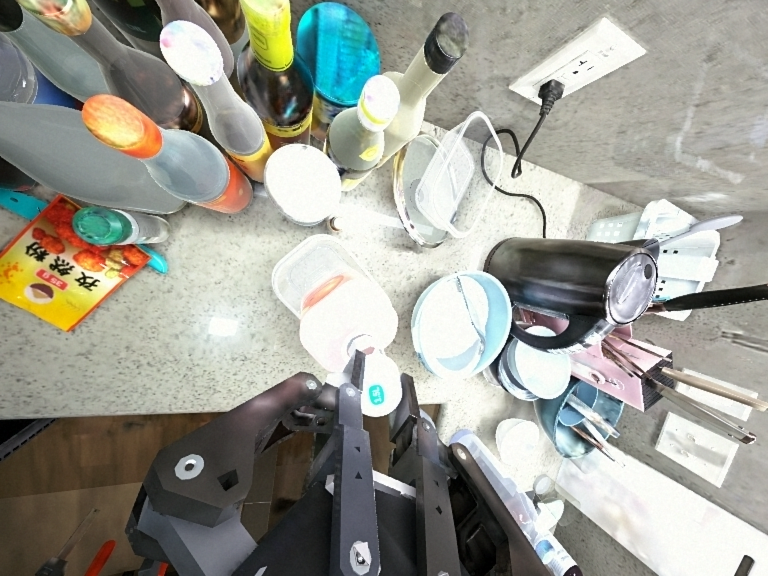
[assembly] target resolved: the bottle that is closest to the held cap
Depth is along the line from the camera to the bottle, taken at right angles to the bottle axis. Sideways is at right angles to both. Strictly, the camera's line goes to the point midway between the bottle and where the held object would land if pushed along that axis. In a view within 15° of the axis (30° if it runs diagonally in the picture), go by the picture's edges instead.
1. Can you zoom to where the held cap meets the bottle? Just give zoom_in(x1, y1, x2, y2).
zoom_in(320, 320, 420, 420)
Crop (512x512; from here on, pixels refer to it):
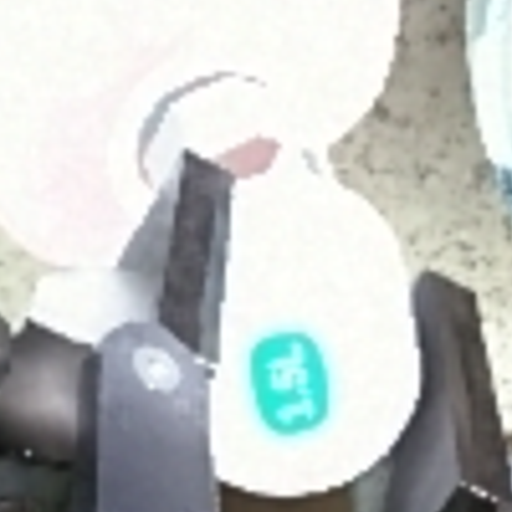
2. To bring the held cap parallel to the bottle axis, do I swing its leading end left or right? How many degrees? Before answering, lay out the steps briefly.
Leading end at (282, 284)
20 mm back along its center line: (288, 377)
If it were straight, that would be at (329, 378)
The difference has a component of 36.4 px left
At about 8.94 px/mm, that's 36.4 / 8.94 = 4.1 mm
Its back end leans asin(4.1 / 20) = 12° that way, so its leading end points right
=> 12 degrees left
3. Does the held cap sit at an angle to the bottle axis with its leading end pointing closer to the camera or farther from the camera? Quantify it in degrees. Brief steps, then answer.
Leading end at (282, 284)
20 mm back along its center line: (288, 377)
If it were straight, that would be at (329, 378)
The difference has a component of 18.9 px closer to the camera
At about 7.21 px/mm, that's 18.9 / 7.21 = 2.6 mm
Its back end leans asin(2.6 / 20) = 7° that way, so its leading end points farther from the camera
=> 7 degrees farther
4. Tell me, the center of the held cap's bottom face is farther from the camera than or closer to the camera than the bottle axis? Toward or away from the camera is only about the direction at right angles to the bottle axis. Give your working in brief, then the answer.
Leading end at (282, 284), bottle at (256, 208)
Gap along the axis ≈ 15.5 mm
Pushed straight on, it lands at (252, 226)
Its miss has a component of 13.3 px farther from the camera
Scale that way ≈ 6.14 px/mm
Offset = 13.3 / 6.14 = 2.2 mm
=> Farther
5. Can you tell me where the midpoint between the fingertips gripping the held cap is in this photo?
(295, 271)
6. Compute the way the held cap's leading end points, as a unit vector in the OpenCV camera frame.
[-0.07, -0.17, 0.98]
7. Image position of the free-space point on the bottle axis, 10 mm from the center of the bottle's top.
(275, 244)
